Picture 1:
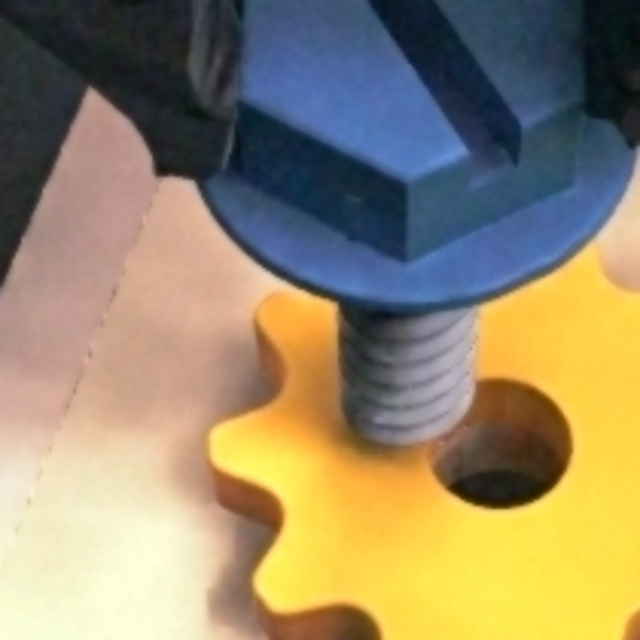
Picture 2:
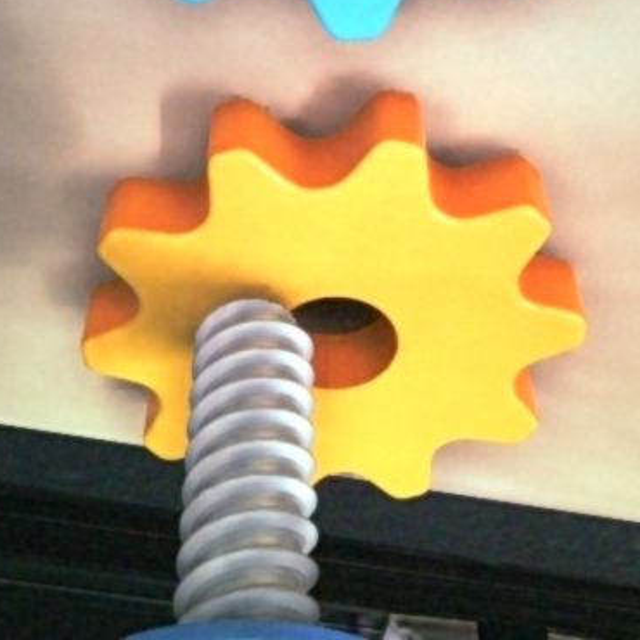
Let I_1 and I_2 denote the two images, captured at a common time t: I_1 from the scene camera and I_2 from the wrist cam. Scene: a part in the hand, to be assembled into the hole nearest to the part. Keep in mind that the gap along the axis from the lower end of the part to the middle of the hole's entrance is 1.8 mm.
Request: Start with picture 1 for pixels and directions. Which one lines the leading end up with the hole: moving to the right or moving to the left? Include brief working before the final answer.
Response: Leading end at x=400, y=400, hole at x=497, y=442
Gap along the axis ≈ 1.8 mm
Pushed straight in, it lands at x=401, y=409
Its miss has a component of 97.2 px to the left
Scale that way ≈ 10.85 px/mm
Offset = 97.2 / 10.85 = 9.0 mm
Answer: Right

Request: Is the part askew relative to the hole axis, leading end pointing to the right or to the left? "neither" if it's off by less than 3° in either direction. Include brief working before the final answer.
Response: Leading end at x=400, y=400
50 mm back along its center line: x=402, y=94
If it were straight, that would be at x=393, y=93
The difference has a component of 8.9 px to the right
At about 13.59 px/mm, that's 8.9 / 13.59 = 0.7 mm
Its back end leans asin(0.7 / 50) = 1° that way, so its leading end points to the left
Answer: neither

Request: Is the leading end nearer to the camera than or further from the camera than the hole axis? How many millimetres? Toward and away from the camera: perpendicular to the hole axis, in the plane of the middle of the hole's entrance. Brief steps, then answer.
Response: Picture 1: leading end at x=400, y=400, hole at x=497, y=442
Picture 2: leading end at x=248, y=337, hole at x=334, y=345
Let g be the gap along the axis, d the offset away from picture 1's camera, and s the offset to the right in picture 1
s ≈ -9.0 mm
In picture 1 it looks 3.3 mm out along the axis: 0.44 g + 0.9 d + 0.04 s = 3.3
In picture 2 it looks -1.1 mm out along the axis: 0.68 g - 0.73 d = -1.1
Solving: g = 1.8 mm, d = 3.2 mm
Answer: 3.2 mm further

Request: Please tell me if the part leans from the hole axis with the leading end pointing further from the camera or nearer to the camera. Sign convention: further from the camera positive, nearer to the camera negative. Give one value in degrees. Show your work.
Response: If it were straight, the part would be seen about 27° from end-on
It's seen about 27° from end-on
Its back end leans 27 - 27 = 0°
Answer: 0
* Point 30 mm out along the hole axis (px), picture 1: x=507, y=279
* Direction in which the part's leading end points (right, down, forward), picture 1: [0.12, 0.48, 0.87]
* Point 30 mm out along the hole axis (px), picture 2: x=340, y=575
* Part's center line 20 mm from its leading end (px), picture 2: x=243, y=484
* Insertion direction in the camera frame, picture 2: [-0.03, -0.65, 0.76]
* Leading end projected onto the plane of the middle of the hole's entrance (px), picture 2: x=248, y=325

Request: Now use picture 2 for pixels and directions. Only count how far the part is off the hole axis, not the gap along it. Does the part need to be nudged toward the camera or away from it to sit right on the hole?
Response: Away from it

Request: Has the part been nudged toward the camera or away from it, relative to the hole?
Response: Toward it

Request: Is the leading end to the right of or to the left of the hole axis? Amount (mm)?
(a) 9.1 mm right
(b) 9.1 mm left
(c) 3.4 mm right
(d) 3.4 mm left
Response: b

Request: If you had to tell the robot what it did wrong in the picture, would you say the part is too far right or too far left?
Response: I'd say it's too far left.
